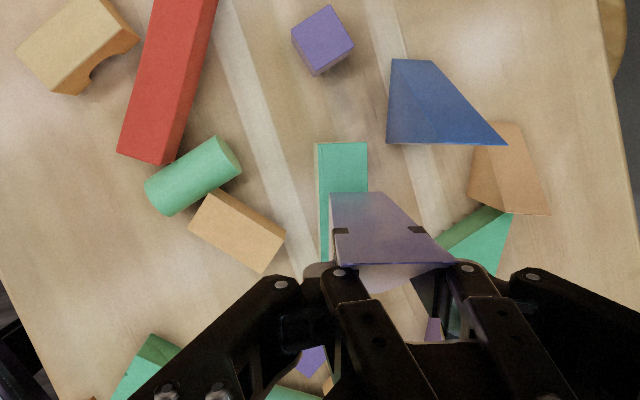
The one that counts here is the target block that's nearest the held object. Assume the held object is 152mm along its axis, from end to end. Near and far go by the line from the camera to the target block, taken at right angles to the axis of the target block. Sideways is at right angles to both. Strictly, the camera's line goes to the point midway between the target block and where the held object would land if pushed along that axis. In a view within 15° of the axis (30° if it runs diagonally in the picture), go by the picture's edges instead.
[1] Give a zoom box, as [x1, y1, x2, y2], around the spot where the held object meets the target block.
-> [200, 20, 580, 400]
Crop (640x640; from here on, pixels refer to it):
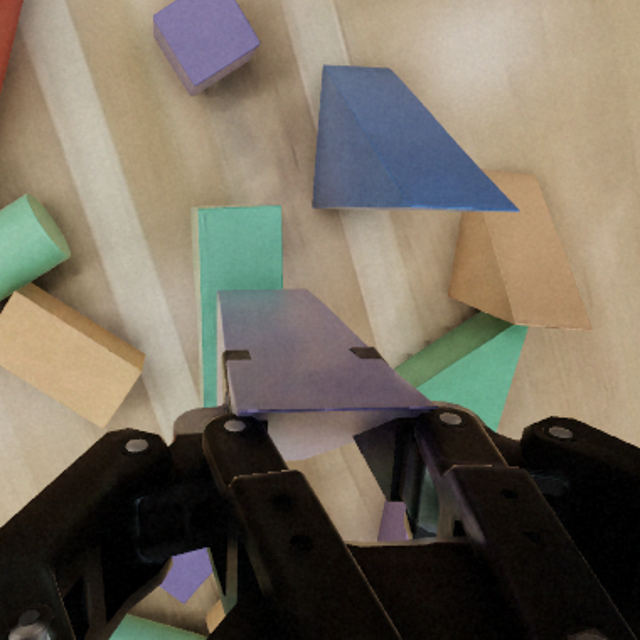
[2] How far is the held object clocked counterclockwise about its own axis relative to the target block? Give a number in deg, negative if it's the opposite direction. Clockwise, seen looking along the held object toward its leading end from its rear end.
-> -1
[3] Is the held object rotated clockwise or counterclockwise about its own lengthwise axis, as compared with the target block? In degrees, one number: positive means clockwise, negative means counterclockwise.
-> +1
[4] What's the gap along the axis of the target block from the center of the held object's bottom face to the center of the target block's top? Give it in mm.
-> Hard to tell from this far: probably 3 to 33 mm. A closer look would help.
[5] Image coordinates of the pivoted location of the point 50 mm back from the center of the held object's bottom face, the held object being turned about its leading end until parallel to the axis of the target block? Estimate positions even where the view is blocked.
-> (280, 415)
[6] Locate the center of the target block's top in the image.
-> (243, 376)
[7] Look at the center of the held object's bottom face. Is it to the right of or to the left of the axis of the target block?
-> right
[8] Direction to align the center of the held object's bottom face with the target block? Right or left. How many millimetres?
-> left, 6.9 mm
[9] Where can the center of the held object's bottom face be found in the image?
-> (260, 376)
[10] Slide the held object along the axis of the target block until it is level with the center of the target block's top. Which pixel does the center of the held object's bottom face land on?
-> (255, 365)
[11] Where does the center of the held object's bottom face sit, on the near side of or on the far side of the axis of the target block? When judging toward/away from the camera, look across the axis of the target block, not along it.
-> near side
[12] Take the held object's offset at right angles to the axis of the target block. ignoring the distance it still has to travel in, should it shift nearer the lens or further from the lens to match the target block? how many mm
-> further from the lens, 2.2 mm
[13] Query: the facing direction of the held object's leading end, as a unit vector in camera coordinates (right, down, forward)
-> [-0.04, -0.17, 0.98]
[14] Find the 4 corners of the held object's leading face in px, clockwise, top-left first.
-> (216, 289), (306, 288), (302, 459), (216, 460)
